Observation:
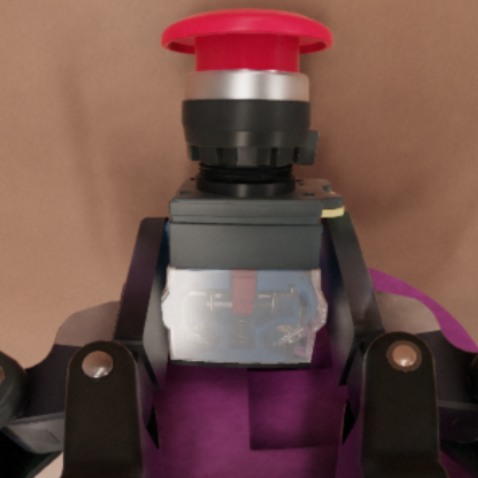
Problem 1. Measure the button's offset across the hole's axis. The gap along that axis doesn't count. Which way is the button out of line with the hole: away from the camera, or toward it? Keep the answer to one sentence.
It is out of line away from the camera.

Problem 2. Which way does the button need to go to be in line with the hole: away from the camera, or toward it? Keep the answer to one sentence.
It needs to go toward the camera.

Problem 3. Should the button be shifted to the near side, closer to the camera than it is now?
Yes

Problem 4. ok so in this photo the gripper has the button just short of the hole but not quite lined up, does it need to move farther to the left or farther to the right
farther to the right

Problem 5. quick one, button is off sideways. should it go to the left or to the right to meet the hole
to the right

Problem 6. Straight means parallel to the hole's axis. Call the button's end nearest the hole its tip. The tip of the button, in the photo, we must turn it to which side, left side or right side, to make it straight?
left

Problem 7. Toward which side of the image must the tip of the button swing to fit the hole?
Left

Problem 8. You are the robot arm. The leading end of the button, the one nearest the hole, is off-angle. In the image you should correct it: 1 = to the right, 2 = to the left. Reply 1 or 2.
2

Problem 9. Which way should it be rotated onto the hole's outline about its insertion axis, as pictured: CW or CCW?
CCW

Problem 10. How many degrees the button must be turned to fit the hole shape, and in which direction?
3° counterclockwise

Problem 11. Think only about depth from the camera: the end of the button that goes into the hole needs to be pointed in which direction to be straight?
Away from the camera

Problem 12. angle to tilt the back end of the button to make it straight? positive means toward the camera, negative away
+23°
